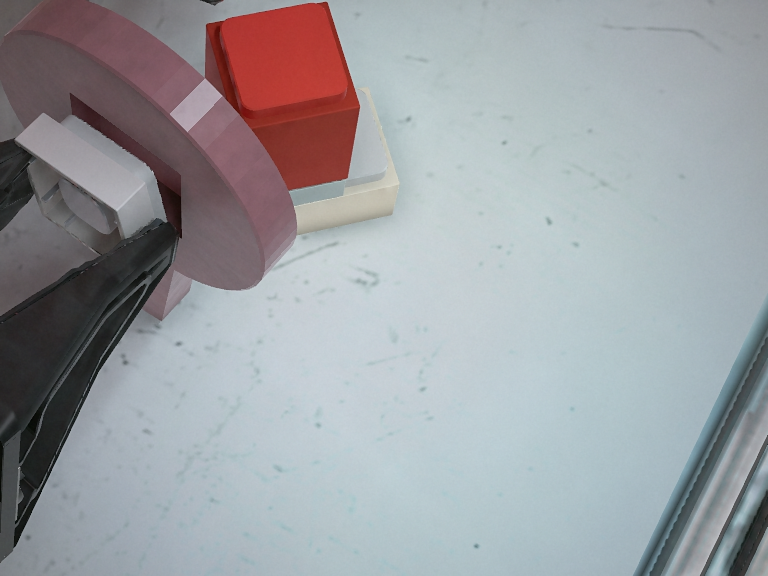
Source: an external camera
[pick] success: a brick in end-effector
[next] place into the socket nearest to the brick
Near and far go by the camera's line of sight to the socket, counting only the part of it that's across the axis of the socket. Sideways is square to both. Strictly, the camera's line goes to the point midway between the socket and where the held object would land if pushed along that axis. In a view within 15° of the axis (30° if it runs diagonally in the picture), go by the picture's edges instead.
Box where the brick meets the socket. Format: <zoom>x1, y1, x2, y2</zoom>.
<zoom>30, 60, 280, 310</zoom>
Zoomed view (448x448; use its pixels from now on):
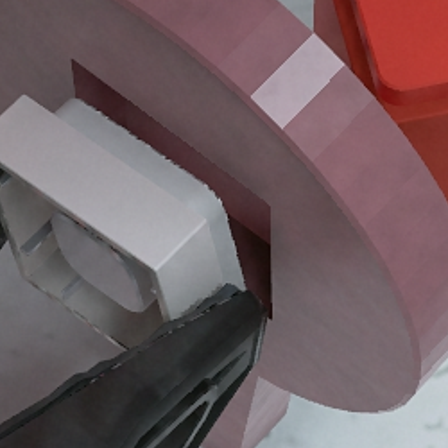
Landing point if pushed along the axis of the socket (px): [174, 187]
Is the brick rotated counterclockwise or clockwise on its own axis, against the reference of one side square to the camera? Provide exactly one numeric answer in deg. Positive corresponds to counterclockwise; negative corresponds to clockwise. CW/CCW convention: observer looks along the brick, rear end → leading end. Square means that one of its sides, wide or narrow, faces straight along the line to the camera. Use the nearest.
31
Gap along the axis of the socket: 0.25 cm
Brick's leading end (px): [161, 200]
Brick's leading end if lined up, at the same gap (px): [161, 205]
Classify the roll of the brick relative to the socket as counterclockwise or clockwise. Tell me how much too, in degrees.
Counterclockwise, 9°
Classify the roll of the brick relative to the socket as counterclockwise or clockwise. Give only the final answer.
Counterclockwise
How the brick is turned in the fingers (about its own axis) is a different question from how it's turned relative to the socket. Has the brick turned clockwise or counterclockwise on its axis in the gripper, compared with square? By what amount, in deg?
Counterclockwise, 10°
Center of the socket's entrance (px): [174, 192]
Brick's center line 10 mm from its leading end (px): [108, 252]
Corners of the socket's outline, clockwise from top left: [70, 57], [270, 205], [272, 321], [86, 181]
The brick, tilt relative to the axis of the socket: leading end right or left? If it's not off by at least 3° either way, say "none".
none
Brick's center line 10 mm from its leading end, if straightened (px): [109, 253]
